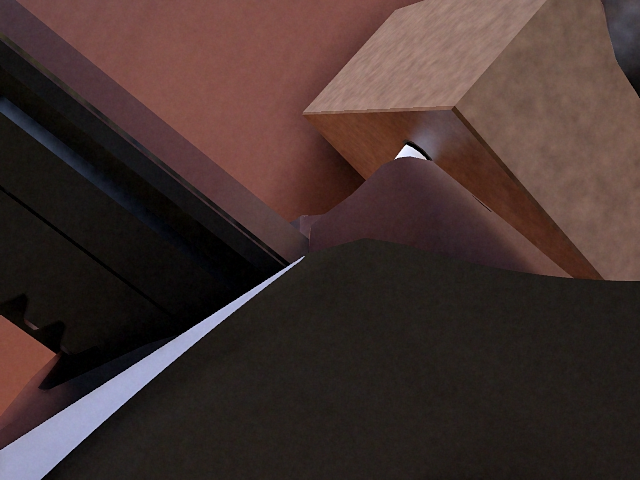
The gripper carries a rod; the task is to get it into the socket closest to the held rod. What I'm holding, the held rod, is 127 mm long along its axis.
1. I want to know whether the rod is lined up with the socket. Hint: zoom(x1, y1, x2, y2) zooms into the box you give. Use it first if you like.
zoom(360, 100, 460, 200)
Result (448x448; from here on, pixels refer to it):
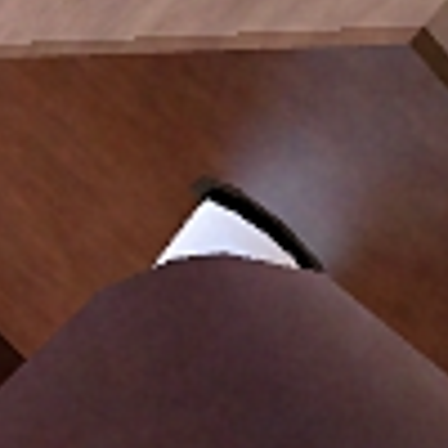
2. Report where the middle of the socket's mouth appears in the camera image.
(260, 238)
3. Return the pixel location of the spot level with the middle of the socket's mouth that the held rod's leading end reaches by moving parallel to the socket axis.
(268, 223)
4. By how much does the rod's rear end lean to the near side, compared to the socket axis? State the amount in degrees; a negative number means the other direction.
-5
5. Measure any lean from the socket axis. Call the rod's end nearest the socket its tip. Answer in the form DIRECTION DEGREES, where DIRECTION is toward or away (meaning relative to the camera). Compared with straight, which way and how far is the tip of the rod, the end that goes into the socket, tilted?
toward 5
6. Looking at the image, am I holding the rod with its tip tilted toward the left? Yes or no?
Yes
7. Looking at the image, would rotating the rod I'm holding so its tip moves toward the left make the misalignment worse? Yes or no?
Yes
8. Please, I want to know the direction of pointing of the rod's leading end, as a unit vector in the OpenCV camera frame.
[0.61, -0.79, 0.02]
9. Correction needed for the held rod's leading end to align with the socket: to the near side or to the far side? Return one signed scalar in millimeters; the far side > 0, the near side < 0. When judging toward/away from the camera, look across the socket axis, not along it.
2.4
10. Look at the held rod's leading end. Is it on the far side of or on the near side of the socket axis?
near side
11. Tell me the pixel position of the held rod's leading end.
(253, 241)
